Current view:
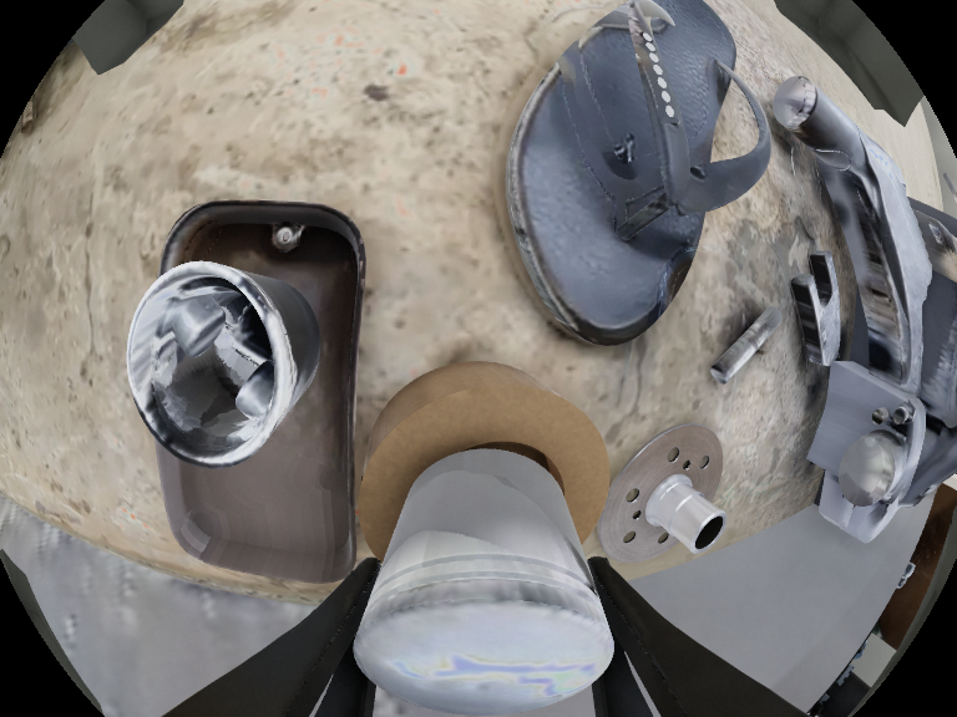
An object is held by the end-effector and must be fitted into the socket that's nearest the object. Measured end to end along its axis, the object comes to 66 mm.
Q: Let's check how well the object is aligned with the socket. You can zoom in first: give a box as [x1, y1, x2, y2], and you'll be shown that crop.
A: [280, 307, 690, 717]
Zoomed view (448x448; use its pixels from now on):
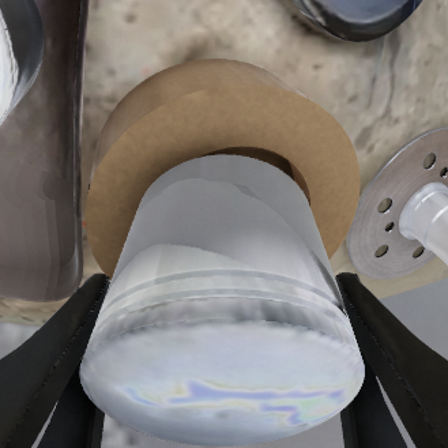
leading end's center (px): (224, 233)
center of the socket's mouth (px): (233, 224)
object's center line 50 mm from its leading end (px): (226, 361)
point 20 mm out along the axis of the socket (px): (249, 260)
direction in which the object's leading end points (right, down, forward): [0.01, -0.21, 0.98]
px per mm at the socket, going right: 2.9
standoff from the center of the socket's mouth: 0.0085 m
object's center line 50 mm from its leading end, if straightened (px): (273, 354)
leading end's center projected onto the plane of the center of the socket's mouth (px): (218, 219)

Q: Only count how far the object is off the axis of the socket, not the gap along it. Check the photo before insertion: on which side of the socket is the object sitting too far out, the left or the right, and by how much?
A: The left, 4.0 mm

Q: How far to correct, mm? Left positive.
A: -4.0 mm

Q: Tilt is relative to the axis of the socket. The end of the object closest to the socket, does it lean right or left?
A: It leans right.

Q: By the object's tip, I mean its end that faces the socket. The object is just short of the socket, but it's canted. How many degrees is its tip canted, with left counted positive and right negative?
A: -12.0°

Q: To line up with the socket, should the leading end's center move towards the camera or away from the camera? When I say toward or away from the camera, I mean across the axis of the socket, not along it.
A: away

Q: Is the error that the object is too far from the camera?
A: No
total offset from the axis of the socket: 0.0060 m
